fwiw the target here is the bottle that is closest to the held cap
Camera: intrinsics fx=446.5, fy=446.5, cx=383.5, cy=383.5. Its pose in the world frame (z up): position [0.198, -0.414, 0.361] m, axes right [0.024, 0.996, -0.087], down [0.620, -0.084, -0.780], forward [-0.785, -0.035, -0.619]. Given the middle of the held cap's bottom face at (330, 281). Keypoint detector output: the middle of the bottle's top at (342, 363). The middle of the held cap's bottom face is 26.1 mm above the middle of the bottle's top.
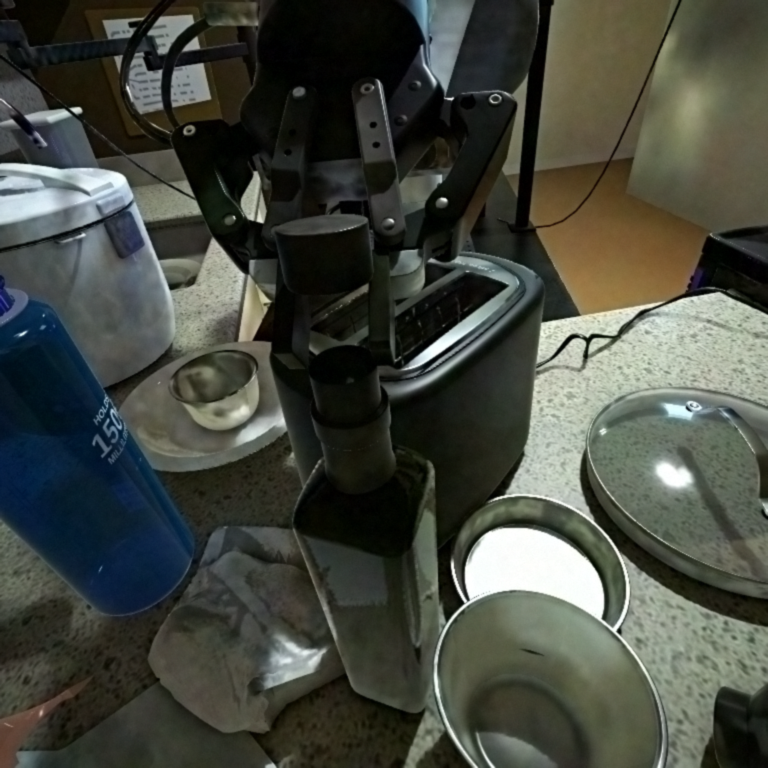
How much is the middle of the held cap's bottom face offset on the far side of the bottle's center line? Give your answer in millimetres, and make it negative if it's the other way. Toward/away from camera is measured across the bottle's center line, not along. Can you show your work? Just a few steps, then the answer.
Bottom at (330, 281), bottle at (342, 363)
Gap along the axis ≈ 26.1 mm
Pushed straight on, it lands at (341, 345)
Its miss has a component of 18.2 px further from the camera
Scale that way ≈ 1.52 px/mm
Offset = 18.2 / 1.52 = 12.0 mm
Answer: 12.0
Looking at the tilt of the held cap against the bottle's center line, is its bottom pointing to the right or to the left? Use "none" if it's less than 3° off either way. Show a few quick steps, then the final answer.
Bottom at (330, 281)
10 mm back along its center line: (325, 251)
If it were straight, that would be at (325, 253)
The difference has a component of 0.6 px to the right
At about 3.05 px/mm, that's 0.6 / 3.05 = 0.2 mm
Its top leans asin(0.2 / 10) = 1° that way, so its bottom points to the left
Answer: none
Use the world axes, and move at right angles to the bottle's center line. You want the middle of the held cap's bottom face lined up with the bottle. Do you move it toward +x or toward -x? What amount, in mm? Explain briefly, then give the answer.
Move to the right ≈ -0.9 mm, along [-0.15, 0.99, 0.00]
Move further from the camera ≈ -12.0 mm, along [-0.99, -0.15, 0.00]
x: -0.9 × -0.15 + -12.0 × -0.99 = 12.0 mm
Answer: +x, 12.0 mm
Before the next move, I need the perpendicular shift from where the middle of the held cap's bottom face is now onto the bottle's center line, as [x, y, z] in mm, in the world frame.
[12.0, 0.9, 0.0]
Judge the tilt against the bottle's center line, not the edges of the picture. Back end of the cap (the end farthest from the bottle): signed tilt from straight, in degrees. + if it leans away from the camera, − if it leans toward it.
7°
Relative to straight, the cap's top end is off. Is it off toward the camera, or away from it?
away
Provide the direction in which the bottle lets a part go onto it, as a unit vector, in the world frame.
[0.00, 0.00, -1.00]
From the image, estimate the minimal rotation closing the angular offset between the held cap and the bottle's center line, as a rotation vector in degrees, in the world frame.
[0, 7, 0]
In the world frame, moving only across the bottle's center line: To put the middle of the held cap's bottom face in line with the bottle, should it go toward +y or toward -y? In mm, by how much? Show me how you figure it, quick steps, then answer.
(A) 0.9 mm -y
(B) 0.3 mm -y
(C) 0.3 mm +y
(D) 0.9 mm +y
Move to the right ≈ -0.9 mm, along [-0.15, 0.99, 0.00]
Move further from the camera ≈ -12.0 mm, along [-0.99, -0.15, 0.00]
y: -0.9 × 0.99 + -12.0 × -0.15 = 0.9 mm
Answer: D
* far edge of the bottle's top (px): (339, 344)
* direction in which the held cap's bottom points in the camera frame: [0.09, 0.85, 0.51]
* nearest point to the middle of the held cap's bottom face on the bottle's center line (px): (330, 297)
